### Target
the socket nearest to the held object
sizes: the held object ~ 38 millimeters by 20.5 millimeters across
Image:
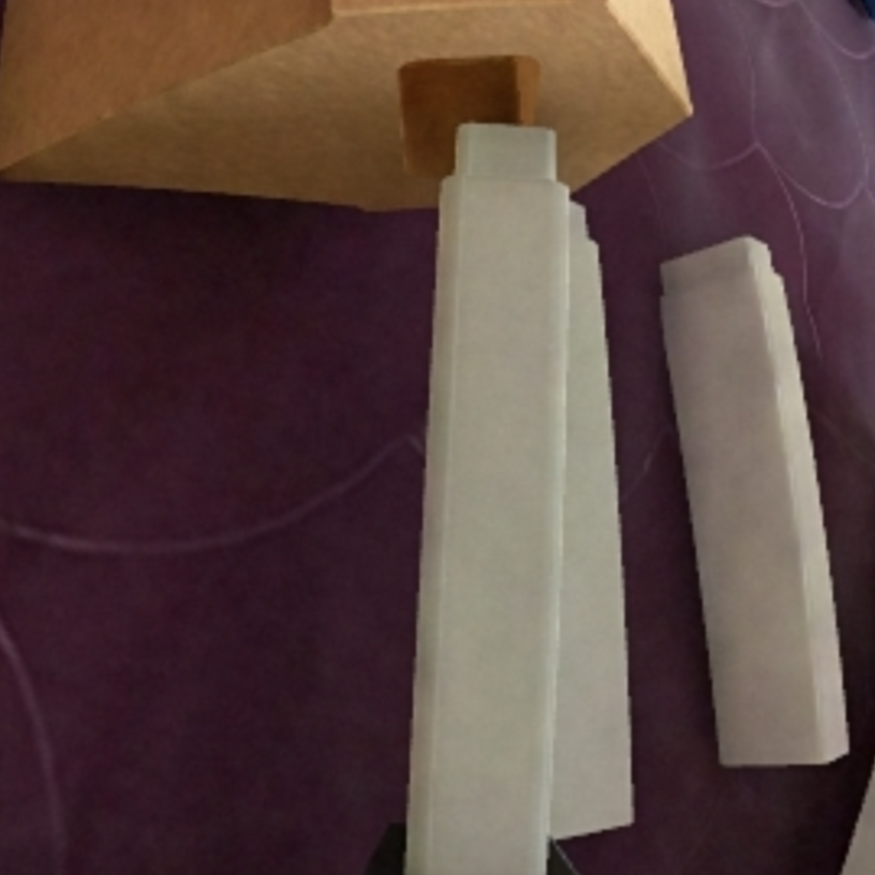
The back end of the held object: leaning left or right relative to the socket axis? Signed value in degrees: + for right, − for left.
-7
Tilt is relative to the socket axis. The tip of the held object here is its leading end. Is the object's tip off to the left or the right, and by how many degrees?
The right, 7°
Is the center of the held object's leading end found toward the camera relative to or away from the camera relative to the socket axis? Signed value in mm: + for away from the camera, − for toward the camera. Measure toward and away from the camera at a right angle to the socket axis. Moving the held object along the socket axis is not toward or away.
14
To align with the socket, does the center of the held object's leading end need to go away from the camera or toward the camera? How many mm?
toward, 14 mm
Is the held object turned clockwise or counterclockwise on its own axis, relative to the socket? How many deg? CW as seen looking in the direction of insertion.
clockwise, 1°
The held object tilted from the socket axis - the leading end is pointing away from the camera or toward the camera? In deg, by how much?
away, 1°
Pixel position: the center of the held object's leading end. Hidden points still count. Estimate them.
(500, 172)
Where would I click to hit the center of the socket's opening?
(467, 122)
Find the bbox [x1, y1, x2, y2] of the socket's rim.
[394, 54, 543, 179]
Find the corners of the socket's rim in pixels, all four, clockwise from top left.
(394, 61), (543, 54), (525, 172), (405, 179)
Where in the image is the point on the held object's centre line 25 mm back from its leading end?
(496, 300)
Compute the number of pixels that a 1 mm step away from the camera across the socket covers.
2.9
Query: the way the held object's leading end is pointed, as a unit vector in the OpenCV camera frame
[0.05, -0.99, 0.11]
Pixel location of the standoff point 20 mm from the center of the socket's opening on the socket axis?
(476, 228)
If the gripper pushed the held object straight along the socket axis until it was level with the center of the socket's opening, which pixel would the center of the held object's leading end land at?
(499, 158)
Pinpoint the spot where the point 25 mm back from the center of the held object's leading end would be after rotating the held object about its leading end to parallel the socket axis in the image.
(512, 301)
